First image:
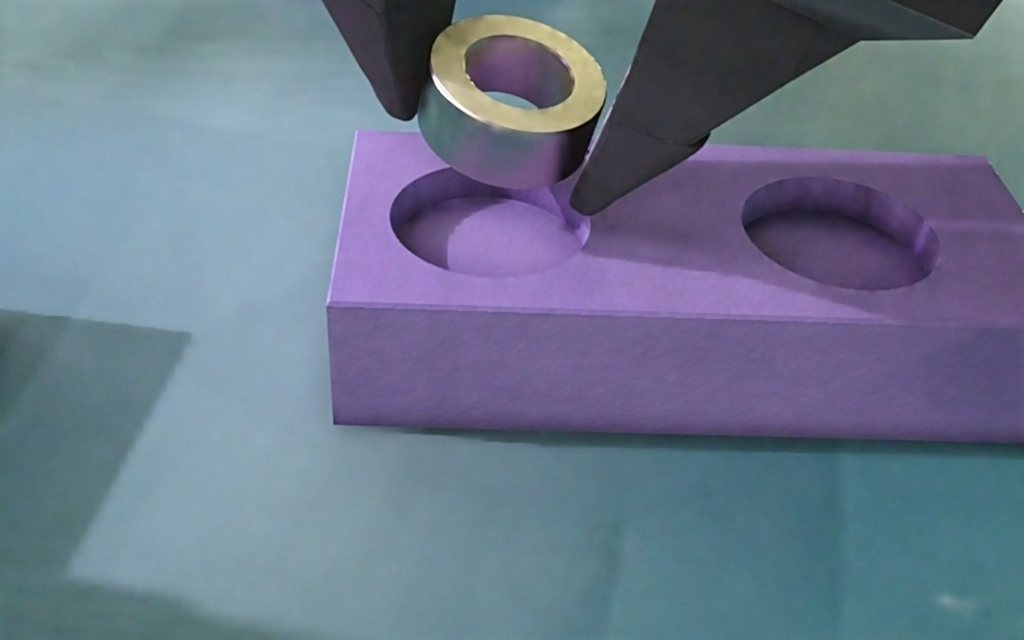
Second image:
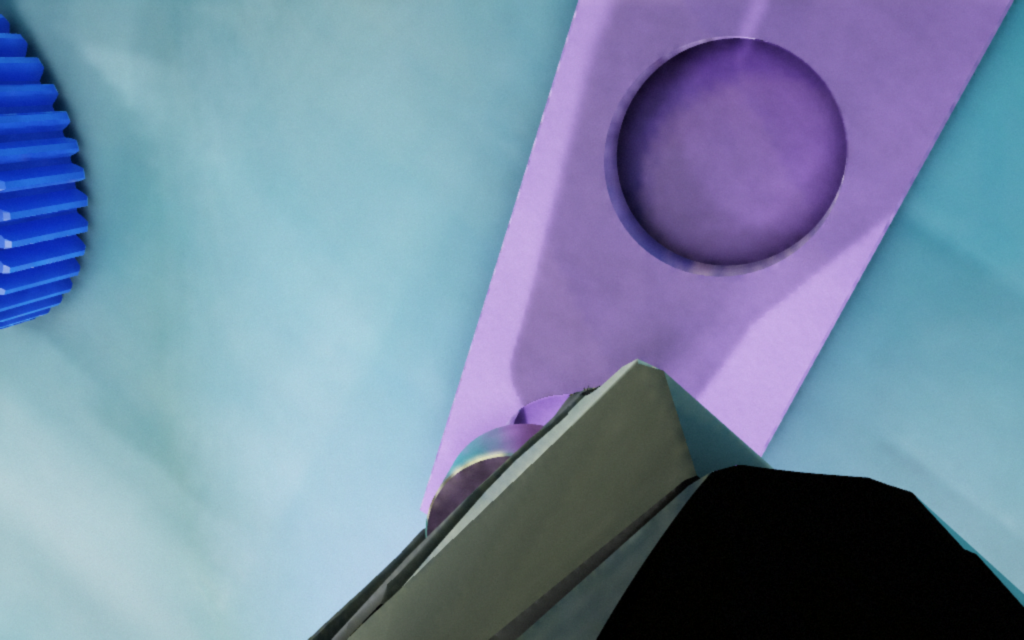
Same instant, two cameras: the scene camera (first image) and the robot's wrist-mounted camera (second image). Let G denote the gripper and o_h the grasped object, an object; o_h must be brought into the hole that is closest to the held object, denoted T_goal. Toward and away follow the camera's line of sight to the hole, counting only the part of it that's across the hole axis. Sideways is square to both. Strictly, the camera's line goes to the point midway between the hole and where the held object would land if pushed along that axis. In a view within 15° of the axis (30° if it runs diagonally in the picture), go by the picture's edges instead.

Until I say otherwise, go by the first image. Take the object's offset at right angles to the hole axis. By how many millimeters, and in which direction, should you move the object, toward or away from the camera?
4.1 mm toward the camera

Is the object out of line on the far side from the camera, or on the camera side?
On the far side from the camera, 4.1 mm.

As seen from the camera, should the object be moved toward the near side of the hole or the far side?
near

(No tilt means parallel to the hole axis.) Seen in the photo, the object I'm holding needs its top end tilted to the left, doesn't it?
Yes

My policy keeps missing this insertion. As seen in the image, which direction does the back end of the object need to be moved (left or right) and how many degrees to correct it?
Left, 9 degrees

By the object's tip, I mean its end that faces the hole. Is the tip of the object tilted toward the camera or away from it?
away

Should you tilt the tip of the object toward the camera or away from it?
toward

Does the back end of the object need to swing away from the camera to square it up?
Yes

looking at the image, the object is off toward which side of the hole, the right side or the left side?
the right side

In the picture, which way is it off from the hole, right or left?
right

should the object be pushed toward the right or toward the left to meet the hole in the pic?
toward the left
